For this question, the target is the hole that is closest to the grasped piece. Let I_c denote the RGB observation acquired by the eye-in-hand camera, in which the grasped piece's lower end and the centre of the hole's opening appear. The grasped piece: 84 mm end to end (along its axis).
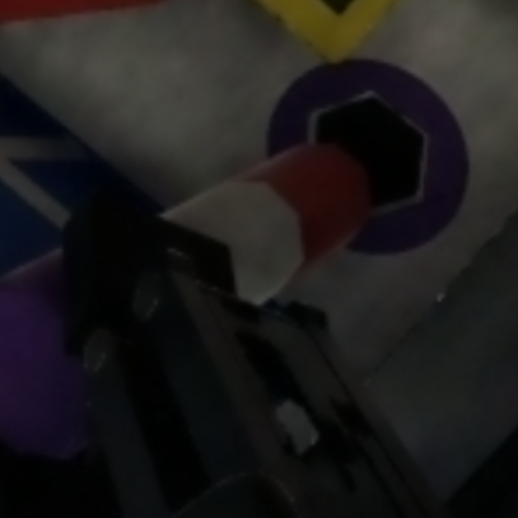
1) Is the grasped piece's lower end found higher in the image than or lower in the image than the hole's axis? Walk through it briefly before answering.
Leading end at [347, 179], hole at [365, 158]
Gap along the axis ≈ 2.1 mm
Pushed straight in, it lands at [351, 174]
Its miss has a component of 18.0 px down in the image
Scale that way ≈ 5.86 px/mm
Offset = 18.0 / 5.86 = 3.1 mm
Answer: lower
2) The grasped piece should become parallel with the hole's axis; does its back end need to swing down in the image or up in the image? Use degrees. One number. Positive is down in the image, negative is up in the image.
5
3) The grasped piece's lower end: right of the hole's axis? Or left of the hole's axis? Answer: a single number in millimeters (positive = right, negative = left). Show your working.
Leading end at [347, 179], hole at [365, 158]
Gap along the axis ≈ 2.1 mm
Pushed straight in, it lands at [351, 174]
Its miss has a component of 13.2 px left
Scale that way ≈ 6.16 px/mm
Offset = 13.2 / 6.16 = 2.1 mm
Answer: -2.1
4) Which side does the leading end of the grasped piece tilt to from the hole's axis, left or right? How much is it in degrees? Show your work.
Leading end at [347, 179]
50 mm back along its center line: [184, 276]
If it were straight, that would be at [243, 322]
The difference has a component of 62.1 px left
At about 7.46 px/mm, that's 62.1 / 7.46 = 8.3 mm
Its back end leans asin(8.3 / 50) = 10° that way, so its leading end points right
Answer: right, 10°
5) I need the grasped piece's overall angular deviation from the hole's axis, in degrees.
11°
